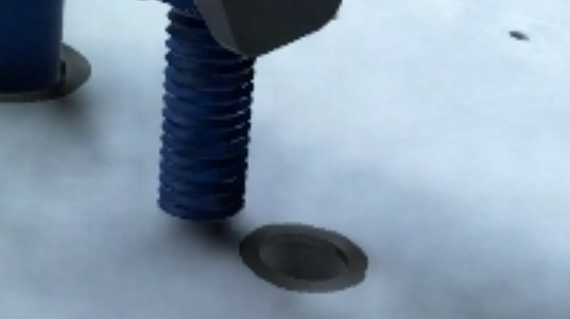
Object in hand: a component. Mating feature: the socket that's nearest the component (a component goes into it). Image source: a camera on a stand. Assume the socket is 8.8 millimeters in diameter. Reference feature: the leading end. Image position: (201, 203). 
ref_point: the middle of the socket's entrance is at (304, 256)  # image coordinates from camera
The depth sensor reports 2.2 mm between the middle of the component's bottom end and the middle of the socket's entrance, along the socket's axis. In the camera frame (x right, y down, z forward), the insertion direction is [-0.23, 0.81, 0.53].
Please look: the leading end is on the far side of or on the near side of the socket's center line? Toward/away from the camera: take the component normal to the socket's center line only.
far side
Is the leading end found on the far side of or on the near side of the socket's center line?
far side
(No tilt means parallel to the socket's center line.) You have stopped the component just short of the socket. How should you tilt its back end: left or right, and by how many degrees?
Right, 3°
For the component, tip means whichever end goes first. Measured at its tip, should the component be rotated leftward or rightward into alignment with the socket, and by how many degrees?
Leftward, 3°
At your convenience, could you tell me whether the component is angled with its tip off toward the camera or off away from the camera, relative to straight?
Toward
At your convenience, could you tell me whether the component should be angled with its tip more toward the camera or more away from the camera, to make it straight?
Away
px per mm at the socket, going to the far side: 5.2
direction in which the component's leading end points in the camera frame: [-0.18, 0.85, 0.49]
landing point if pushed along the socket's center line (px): (198, 223)
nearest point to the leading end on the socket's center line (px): (307, 237)
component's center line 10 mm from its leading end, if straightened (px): (212, 109)
